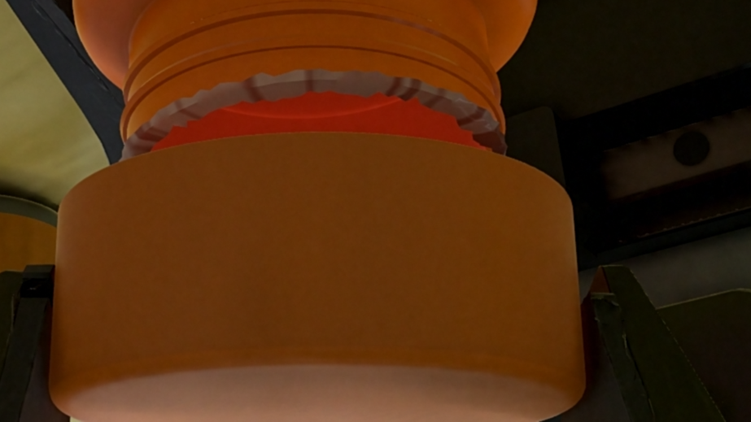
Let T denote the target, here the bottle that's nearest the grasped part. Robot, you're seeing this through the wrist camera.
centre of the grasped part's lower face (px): x=315, y=222
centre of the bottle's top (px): x=316, y=174
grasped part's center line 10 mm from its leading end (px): x=316, y=321
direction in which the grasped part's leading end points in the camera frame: [-0.01, -0.93, 0.37]
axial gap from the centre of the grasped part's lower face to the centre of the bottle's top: 0.69 cm
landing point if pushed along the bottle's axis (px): x=312, y=160
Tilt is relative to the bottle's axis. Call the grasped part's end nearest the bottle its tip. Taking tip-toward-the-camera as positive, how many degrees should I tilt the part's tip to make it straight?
-6 degrees
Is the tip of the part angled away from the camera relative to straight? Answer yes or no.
no
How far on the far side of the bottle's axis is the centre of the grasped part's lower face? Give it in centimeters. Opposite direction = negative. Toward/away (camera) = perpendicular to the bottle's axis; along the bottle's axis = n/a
-0.33
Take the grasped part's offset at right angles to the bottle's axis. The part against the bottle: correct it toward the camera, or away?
away
